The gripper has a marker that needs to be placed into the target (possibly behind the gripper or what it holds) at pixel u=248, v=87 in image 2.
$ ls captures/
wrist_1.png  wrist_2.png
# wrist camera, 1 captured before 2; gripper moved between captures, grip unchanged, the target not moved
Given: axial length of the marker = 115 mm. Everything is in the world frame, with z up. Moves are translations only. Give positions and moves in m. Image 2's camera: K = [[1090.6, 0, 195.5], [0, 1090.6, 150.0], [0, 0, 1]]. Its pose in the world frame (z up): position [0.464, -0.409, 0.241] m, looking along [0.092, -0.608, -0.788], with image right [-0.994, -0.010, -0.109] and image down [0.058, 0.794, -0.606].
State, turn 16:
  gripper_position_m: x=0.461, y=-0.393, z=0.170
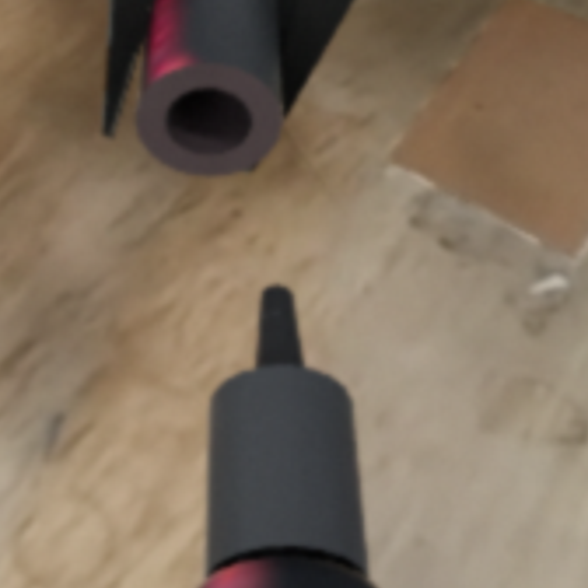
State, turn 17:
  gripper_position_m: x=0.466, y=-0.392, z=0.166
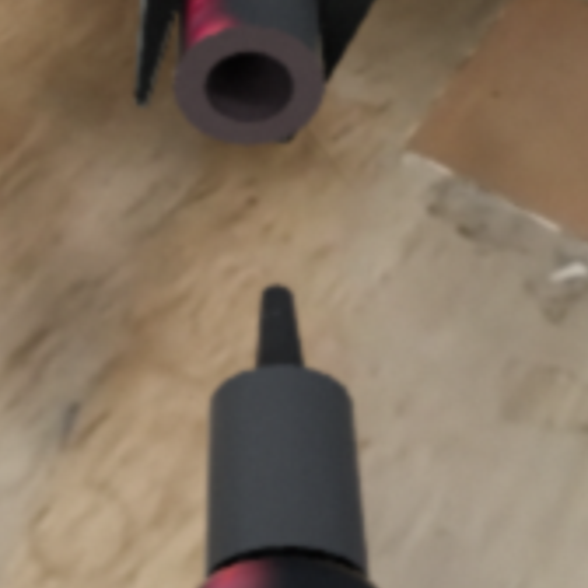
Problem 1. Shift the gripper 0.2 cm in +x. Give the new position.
x=0.468, y=-0.392, z=0.166
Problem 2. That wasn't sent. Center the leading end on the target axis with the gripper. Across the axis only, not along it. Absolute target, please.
x=0.468, y=-0.393, z=0.172
